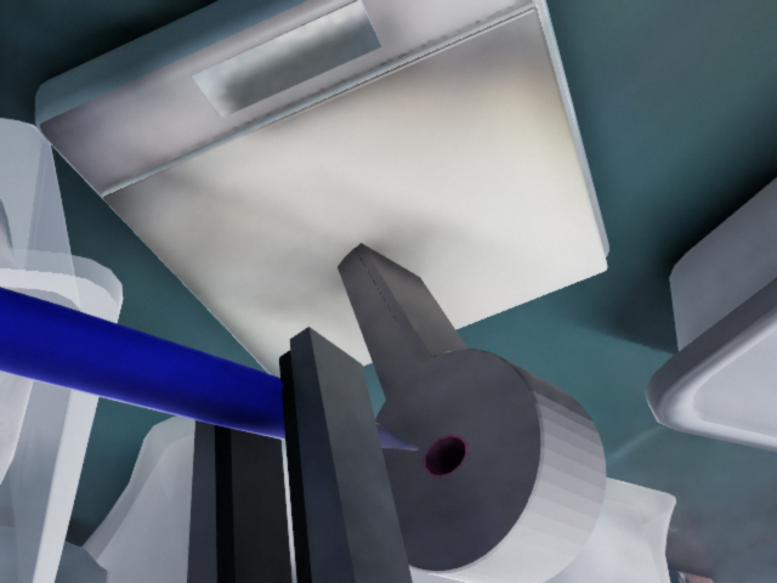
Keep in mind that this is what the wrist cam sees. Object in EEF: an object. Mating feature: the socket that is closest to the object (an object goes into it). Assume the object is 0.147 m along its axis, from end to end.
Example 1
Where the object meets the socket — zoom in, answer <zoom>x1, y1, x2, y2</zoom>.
<zoom>340, 360, 530, 550</zoom>
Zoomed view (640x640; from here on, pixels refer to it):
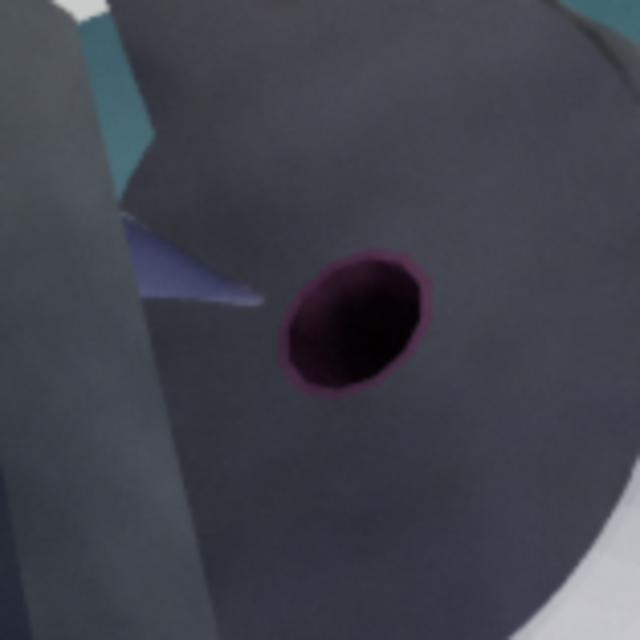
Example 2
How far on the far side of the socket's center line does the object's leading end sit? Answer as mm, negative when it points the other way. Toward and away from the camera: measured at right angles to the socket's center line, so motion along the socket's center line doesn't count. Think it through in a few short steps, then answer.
Leading end at [259, 300], socket at [353, 323]
Gap along the axis ≈ 12.2 mm
Pushed straight in, it lands at [385, 348]
Its miss has a component of 38.3 px nearer to the camera
Scale that way ≈ 12.55 px/mm
Offset = 38.3 / 12.55 = 3.1 mm
Final answer: -3.1
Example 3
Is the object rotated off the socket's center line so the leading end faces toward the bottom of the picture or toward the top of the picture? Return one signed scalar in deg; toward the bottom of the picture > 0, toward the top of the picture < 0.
-3
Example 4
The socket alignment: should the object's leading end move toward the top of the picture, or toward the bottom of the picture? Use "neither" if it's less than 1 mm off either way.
neither
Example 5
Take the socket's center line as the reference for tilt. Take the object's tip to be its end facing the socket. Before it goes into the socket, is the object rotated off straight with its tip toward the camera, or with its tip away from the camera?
It's rotated with its tip away from the camera.
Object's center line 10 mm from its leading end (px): [167, 274]
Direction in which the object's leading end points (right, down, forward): [0.54, 0.28, 0.79]
